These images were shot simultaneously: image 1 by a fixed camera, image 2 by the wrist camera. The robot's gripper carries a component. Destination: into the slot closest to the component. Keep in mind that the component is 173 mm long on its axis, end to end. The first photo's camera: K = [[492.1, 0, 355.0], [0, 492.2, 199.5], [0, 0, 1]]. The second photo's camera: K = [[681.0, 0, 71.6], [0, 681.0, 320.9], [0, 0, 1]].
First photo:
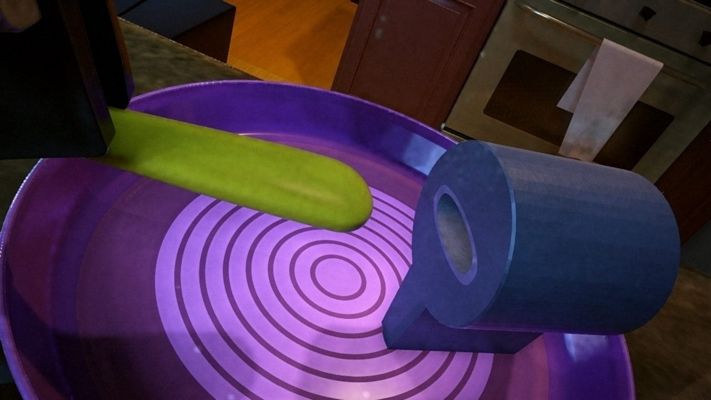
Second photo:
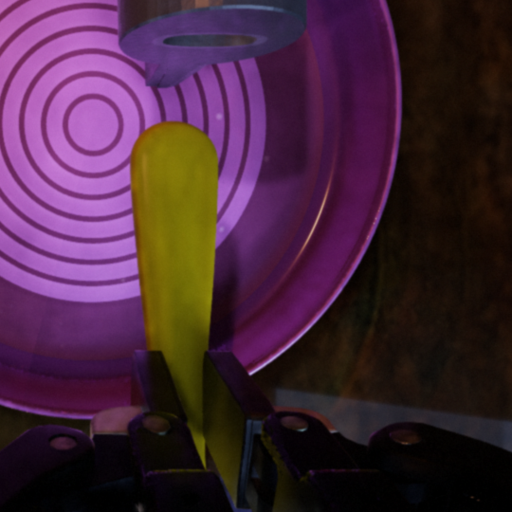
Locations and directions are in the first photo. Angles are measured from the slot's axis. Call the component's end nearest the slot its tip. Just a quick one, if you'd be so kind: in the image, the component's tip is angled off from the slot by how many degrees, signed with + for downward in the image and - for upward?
+7°
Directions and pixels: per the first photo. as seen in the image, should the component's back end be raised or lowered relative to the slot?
it should be lowered.
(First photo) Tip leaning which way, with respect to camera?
Away from the camera.
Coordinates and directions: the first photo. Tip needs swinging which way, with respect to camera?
Toward the camera.
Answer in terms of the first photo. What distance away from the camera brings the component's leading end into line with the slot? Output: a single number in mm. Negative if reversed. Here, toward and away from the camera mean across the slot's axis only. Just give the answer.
-8.5
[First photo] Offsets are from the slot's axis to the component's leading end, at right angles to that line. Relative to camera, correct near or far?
Near
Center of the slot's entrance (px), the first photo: (453, 231)
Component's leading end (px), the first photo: (371, 203)
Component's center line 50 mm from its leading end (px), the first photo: (165, 147)
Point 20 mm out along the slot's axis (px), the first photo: (379, 222)
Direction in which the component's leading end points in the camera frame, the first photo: [0.90, 0.24, 0.38]
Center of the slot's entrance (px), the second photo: (209, 40)
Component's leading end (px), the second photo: (173, 121)
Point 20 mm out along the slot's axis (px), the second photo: (211, 121)
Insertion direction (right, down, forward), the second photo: [-0.03, -0.99, -0.10]
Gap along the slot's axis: 19.5 mm
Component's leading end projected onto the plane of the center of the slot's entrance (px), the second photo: (171, 43)
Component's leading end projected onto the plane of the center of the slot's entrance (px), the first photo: (438, 212)
